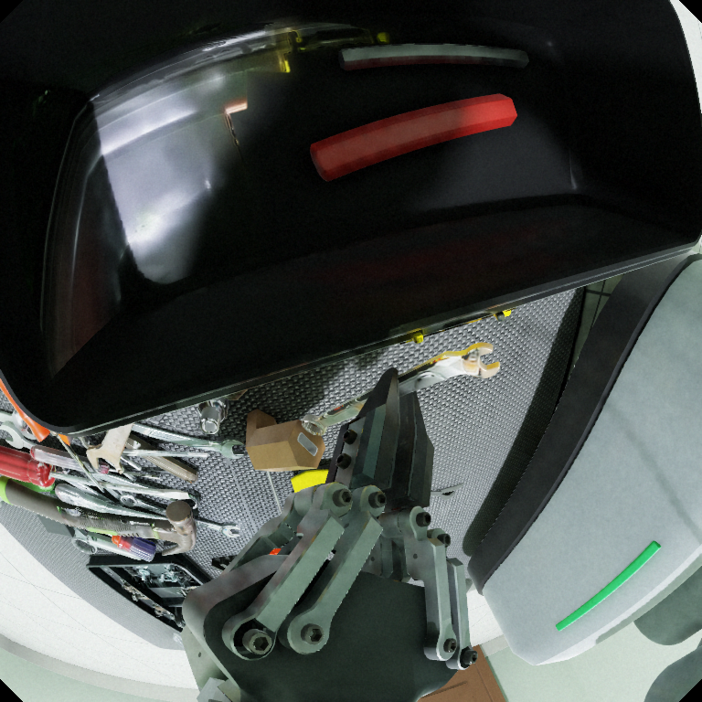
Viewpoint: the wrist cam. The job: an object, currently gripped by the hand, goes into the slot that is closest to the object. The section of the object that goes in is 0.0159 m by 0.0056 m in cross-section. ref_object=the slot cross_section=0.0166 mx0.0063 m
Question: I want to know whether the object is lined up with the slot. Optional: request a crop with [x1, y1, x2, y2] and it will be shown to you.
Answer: [270, 370, 410, 510]
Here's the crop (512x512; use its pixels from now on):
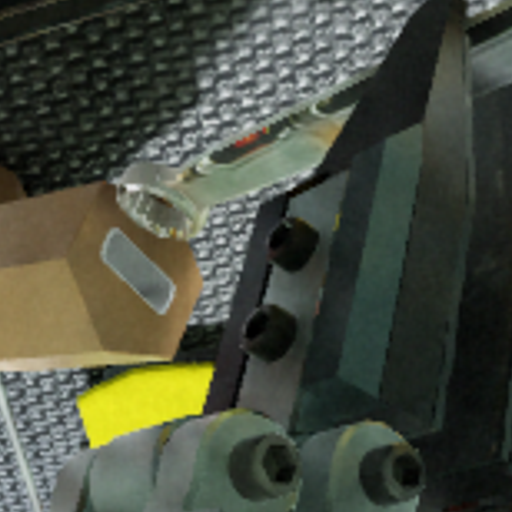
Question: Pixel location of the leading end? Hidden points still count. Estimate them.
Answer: x=138, y=210
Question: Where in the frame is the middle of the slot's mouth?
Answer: x=138, y=271
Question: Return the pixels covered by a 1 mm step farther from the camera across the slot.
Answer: 4.1
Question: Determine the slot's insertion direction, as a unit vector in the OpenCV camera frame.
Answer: [-0.78, 0.29, 0.55]
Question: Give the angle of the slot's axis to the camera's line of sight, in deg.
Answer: 45.2
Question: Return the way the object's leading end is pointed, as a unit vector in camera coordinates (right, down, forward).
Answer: [-0.61, 0.38, 0.70]
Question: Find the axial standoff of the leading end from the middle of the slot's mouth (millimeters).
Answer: 2.8
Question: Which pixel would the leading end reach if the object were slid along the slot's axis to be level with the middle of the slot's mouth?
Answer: x=127, y=213
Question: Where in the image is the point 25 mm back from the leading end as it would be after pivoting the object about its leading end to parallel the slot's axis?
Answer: x=249, y=187
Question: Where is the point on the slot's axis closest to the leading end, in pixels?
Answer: x=150, y=269
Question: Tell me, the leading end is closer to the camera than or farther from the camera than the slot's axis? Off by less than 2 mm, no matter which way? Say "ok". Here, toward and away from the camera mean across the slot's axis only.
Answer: ok
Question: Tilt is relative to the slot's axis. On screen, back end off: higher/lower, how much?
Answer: Higher, 4.7°
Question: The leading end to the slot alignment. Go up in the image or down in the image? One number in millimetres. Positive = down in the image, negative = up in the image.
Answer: +10.3
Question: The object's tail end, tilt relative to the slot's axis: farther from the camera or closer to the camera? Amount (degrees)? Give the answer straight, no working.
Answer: 13.2° closer
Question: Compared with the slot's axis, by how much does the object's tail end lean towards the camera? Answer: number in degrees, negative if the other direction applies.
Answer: +13.2
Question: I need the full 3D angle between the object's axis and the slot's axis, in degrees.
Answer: 14.0
